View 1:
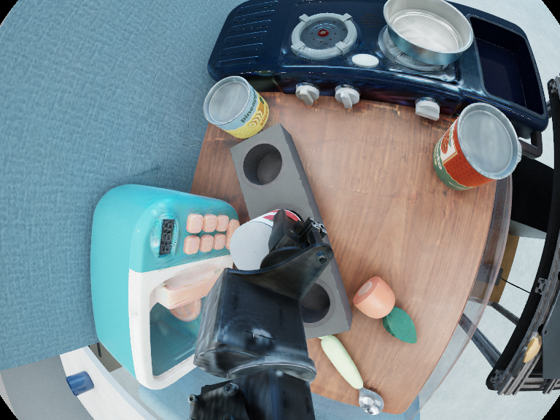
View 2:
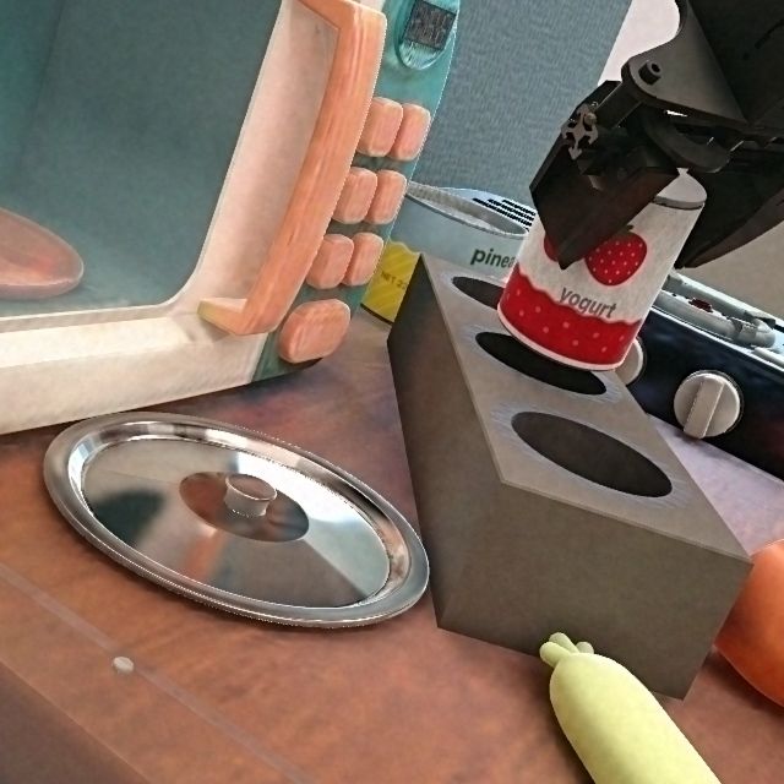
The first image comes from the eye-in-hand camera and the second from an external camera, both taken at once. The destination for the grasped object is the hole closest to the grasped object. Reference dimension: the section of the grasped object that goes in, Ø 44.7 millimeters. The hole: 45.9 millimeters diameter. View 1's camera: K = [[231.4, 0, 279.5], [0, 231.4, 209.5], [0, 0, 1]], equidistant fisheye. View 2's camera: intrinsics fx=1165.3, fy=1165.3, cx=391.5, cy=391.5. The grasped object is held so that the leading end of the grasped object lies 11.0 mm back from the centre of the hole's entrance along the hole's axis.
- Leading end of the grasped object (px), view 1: x=282, y=232
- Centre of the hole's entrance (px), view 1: x=284, y=232
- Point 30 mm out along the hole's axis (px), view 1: x=272, y=233
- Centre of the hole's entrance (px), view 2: x=540, y=362
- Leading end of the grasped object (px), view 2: x=559, y=334
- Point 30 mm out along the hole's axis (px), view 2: x=577, y=278
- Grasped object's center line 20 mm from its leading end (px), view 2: x=584, y=281
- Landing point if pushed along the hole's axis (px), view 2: x=546, y=364
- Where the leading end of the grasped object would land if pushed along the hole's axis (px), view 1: x=286, y=231

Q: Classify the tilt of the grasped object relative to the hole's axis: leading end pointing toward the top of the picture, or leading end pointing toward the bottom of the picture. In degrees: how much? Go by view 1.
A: Up, 11.6°

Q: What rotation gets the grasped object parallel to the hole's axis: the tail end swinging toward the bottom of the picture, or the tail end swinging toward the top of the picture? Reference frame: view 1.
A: Up
